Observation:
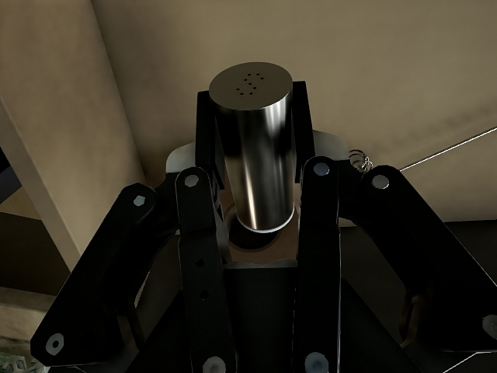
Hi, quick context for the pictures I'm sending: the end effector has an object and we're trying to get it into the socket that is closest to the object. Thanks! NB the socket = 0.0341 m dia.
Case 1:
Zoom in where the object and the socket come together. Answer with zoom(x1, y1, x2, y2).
zoom(140, 20, 430, 310)
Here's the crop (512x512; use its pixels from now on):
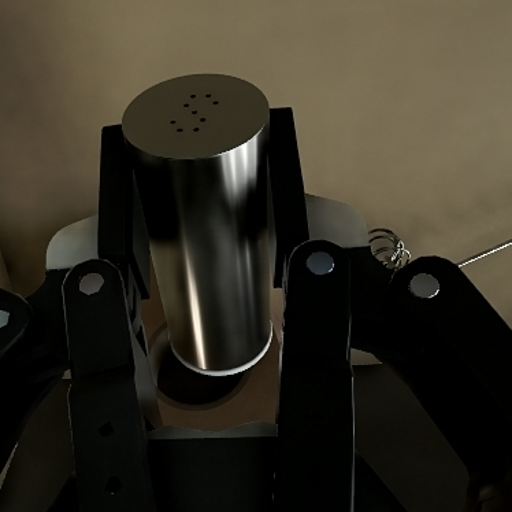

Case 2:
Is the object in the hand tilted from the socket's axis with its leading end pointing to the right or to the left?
Left

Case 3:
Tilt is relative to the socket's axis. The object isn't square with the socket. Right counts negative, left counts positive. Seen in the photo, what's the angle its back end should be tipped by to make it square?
2°

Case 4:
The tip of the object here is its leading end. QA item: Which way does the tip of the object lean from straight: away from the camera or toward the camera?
The tip leans 6° toward the camera.

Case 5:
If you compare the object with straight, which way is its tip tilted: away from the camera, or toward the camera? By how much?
Toward the camera, 6 degrees
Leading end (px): (220, 332)
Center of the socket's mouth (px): (197, 358)
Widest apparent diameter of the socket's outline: 99 px
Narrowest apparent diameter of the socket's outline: 88 px
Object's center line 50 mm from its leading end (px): (206, 216)
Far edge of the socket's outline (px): (189, 316)
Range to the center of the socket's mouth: 19.9 cm
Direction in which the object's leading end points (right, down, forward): [0.11, 0.64, 0.76]
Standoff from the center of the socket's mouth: 16.2 mm
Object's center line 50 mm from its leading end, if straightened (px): (203, 233)
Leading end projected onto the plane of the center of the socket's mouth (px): (224, 355)
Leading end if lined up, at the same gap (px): (191, 335)
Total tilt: 7°
